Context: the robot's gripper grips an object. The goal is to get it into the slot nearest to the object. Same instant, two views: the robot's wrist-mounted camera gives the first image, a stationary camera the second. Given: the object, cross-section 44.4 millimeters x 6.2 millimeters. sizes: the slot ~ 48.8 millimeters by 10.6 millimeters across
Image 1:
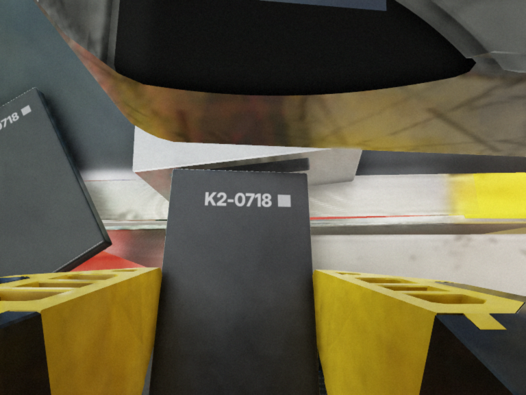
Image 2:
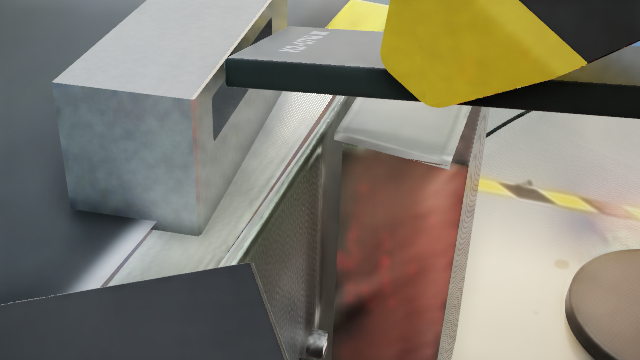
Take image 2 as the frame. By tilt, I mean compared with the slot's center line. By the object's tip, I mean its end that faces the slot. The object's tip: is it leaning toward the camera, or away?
away
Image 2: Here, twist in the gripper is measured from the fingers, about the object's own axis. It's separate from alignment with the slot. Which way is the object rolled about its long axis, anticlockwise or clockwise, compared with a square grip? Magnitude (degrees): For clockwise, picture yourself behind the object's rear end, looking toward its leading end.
1 degree anticlockwise
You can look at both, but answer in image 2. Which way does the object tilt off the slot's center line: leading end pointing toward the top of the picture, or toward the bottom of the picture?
Down
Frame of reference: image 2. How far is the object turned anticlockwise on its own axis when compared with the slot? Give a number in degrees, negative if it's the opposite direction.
-12
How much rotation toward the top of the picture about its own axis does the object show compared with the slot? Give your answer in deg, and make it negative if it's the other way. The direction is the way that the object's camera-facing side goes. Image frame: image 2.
12
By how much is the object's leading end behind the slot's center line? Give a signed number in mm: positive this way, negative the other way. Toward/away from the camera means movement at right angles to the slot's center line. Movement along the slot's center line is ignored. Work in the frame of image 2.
-1.3
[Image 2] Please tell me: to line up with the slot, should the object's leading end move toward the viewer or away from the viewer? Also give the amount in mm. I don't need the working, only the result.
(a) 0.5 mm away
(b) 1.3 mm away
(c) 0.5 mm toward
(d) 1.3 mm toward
b
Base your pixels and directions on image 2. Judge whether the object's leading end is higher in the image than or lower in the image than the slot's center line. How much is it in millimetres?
4.9 mm higher
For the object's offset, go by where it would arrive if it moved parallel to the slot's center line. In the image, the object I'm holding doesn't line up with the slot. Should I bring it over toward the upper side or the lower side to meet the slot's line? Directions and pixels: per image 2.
lower
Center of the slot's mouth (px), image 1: [240, 171]
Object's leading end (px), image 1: [240, 174]
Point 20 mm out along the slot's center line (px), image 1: [243, 226]
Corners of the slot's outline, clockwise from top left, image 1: [167, 173], [309, 157], [309, 170], [178, 184]
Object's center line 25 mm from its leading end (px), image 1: [238, 246]
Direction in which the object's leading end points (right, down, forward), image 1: [0.00, -0.92, 0.40]
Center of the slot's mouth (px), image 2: [245, 73]
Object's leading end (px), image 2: [259, 53]
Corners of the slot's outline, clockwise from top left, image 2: [271, 15], [271, 54], [213, 142], [211, 97]
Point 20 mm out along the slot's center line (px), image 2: [329, 83]
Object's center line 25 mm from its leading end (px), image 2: [365, 60]
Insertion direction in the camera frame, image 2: [-0.98, -0.13, 0.16]
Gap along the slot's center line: 3.1 mm
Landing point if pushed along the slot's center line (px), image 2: [246, 52]
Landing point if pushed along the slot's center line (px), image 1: [240, 165]
